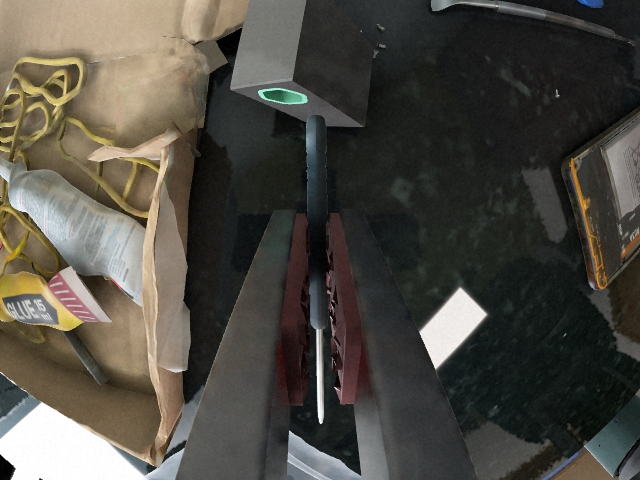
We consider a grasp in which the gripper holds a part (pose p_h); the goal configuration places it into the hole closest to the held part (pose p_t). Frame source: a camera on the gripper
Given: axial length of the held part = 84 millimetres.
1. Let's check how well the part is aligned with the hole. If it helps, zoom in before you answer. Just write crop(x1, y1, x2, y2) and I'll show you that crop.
crop(210, 70, 420, 280)
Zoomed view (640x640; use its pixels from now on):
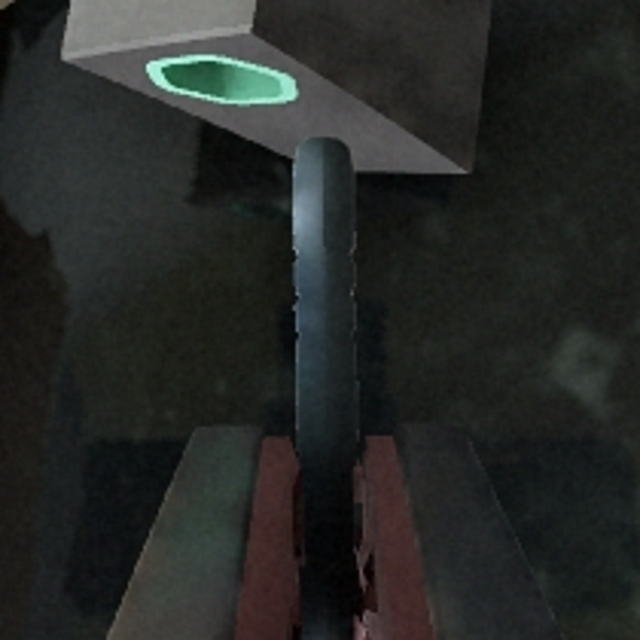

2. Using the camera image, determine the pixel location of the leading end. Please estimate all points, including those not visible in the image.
(323, 141)

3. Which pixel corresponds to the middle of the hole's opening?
(222, 81)

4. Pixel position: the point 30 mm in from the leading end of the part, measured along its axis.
(328, 521)

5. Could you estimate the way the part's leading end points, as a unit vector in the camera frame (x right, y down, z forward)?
[-0.01, -0.99, -0.12]

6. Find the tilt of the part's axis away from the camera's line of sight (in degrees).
74.1°

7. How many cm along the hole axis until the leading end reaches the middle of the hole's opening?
0.52 cm

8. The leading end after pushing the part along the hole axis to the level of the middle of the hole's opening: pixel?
(331, 80)

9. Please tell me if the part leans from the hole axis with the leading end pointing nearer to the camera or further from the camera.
Further

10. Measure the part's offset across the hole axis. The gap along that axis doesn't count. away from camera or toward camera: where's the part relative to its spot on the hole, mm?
toward camera, 4.3 mm
